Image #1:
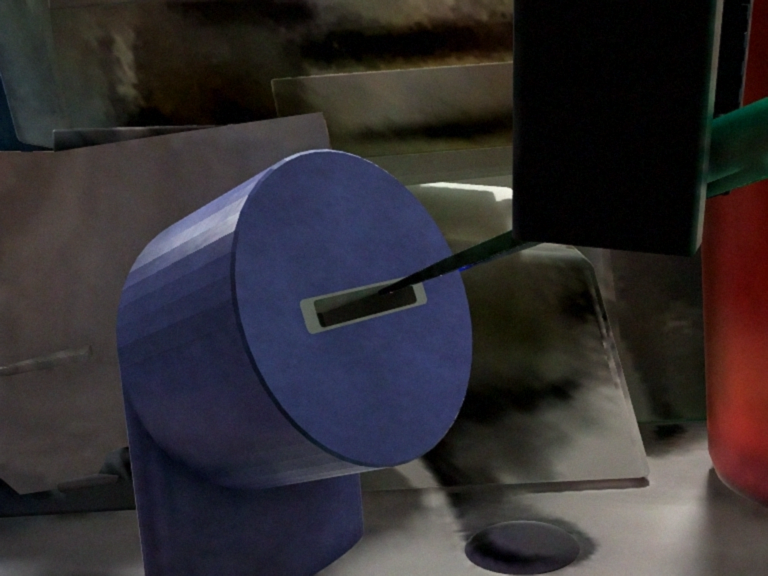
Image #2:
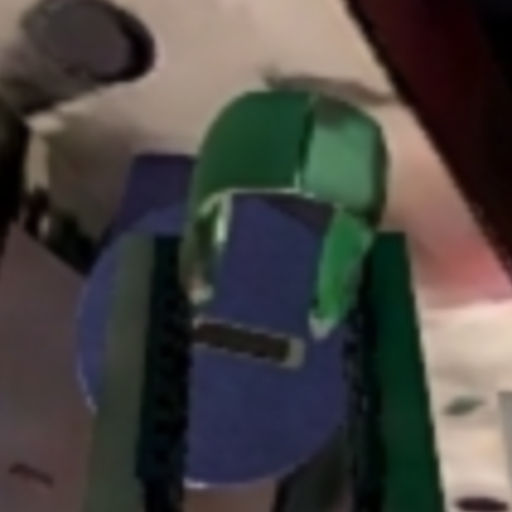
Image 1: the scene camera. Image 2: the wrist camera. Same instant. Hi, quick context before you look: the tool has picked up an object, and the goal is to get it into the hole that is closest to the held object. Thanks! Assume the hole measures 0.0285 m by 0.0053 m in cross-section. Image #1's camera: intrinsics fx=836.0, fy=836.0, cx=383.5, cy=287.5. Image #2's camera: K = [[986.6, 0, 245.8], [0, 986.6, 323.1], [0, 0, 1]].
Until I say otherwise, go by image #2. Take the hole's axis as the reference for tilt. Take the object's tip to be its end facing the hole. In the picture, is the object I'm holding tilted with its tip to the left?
No

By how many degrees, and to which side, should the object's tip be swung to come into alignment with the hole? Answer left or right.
5.9 degrees, left

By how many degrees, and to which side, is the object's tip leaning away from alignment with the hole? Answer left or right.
5.9 degrees, right

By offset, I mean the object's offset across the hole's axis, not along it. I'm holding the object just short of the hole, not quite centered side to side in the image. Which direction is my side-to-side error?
Rightward.

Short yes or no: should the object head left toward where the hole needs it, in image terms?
Yes

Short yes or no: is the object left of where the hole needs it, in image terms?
No

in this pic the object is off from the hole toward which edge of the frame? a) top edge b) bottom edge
b

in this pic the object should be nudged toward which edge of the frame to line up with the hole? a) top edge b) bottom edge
a

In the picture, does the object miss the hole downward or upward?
It misses downward in the picture.

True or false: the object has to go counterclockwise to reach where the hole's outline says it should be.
False.

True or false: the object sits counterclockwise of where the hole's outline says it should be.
True.
